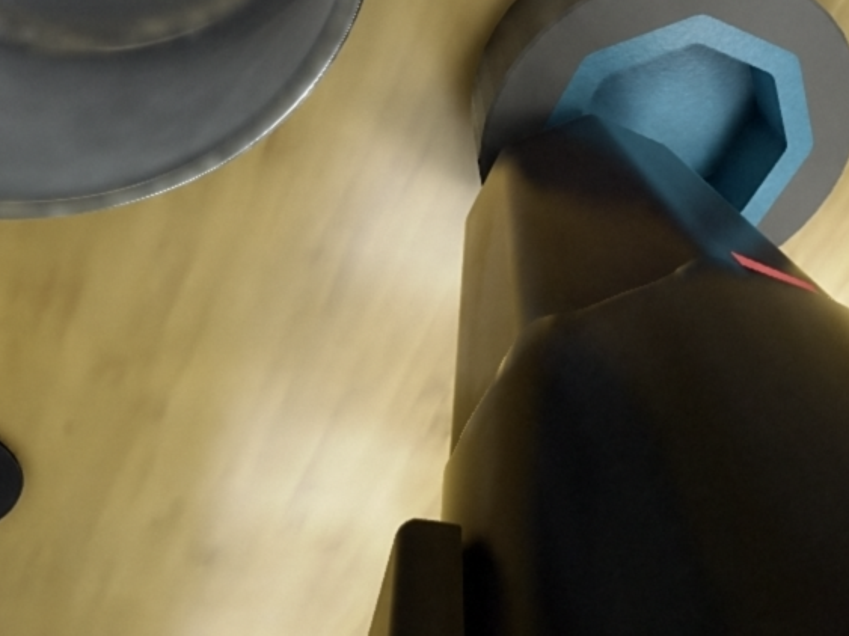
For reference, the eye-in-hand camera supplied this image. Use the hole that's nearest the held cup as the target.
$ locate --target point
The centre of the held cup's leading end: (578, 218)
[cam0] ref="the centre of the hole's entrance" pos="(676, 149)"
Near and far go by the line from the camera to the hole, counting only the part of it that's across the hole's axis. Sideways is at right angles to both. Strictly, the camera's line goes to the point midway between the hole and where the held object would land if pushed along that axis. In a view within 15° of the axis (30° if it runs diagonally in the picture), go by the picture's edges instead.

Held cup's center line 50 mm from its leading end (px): (633, 352)
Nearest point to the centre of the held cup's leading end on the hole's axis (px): (685, 166)
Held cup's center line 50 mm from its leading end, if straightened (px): (635, 392)
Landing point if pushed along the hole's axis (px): (573, 200)
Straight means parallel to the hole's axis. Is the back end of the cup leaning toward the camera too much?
Yes
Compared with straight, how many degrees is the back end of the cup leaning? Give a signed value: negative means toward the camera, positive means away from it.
-10°
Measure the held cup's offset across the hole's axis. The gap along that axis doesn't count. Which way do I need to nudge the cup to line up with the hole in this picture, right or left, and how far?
Right, 28 mm
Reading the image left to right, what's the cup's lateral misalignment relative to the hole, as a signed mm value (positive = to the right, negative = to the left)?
-28 mm
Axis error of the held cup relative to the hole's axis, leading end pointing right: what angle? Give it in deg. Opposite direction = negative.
-3
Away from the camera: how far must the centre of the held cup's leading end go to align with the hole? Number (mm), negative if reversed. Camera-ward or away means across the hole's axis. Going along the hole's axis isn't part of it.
-2
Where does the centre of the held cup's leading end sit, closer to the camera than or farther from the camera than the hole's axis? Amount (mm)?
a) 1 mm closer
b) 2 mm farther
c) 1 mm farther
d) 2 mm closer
b
